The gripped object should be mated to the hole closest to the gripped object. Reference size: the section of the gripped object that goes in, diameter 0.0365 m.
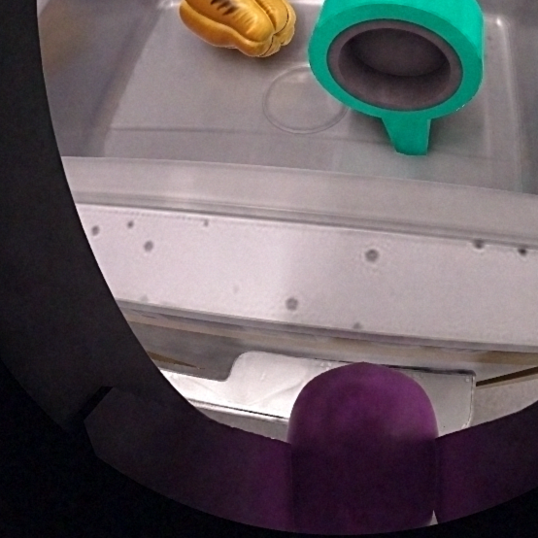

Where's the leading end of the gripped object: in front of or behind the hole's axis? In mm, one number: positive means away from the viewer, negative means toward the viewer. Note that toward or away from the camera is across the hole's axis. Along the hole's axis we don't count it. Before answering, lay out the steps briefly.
Leading end at (363, 361), hole at (394, 69)
Gap along the axis ≈ 97.4 mm
Pushed straight in, it lands at (412, 67)
Its miss has a component of 5.4 px toward the viewer
Scale that way ≈ 1.93 px/mm
Offset = 5.4 / 1.93 = 2.8 mm
=> -2.8
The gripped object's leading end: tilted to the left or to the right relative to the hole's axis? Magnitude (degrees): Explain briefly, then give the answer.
Leading end at (363, 361)
30 mm back along its center line: (362, 479)
If it were straight, that would be at (342, 476)
The difference has a component of 19.0 px to the right
At about 4.04 px/mm, that's 19.0 / 4.04 = 4.7 mm
Its back end leans asin(4.7 / 30) = 9° that way, so its leading end points to the left
=> 9 deg left
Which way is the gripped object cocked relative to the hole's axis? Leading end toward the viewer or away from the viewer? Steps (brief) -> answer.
If it were straight, the gripped object would be seen about 84° from end-on
It's seen about 82° from end-on
Its back end leans 84 - 82 = 2° toward the viewer, so its leading end points away from the viewer
=> away
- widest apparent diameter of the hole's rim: 114 px
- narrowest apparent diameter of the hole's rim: 75 px
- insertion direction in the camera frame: [0.17, -0.93, 0.33]
